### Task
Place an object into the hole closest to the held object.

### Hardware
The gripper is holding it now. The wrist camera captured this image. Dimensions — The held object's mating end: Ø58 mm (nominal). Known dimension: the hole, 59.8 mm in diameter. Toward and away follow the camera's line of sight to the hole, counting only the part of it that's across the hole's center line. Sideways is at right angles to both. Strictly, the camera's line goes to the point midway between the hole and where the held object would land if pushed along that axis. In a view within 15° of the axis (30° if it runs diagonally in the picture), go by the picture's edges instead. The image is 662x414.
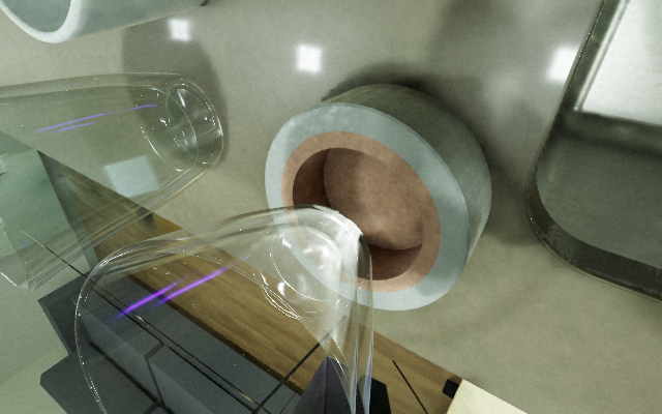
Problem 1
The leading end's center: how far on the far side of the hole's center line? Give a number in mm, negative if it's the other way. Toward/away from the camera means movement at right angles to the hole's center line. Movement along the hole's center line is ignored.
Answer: 18.1
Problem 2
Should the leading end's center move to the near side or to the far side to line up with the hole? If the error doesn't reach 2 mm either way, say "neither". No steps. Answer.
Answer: Near side
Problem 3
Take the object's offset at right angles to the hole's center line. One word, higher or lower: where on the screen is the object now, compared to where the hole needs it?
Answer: lower
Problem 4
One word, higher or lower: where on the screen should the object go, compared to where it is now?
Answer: higher
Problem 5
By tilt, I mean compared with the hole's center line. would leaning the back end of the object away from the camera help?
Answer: yes
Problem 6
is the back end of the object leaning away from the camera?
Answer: no
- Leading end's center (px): (317,255)
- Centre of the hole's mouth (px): (351,218)
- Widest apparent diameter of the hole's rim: 150 px
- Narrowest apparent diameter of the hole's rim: 110 px
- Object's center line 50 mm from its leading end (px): (256,329)
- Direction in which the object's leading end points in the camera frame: [0.32, -0.31, 0.90]
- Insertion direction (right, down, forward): [0.54, -0.45, 0.72]
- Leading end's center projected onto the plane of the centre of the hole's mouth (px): (331,241)
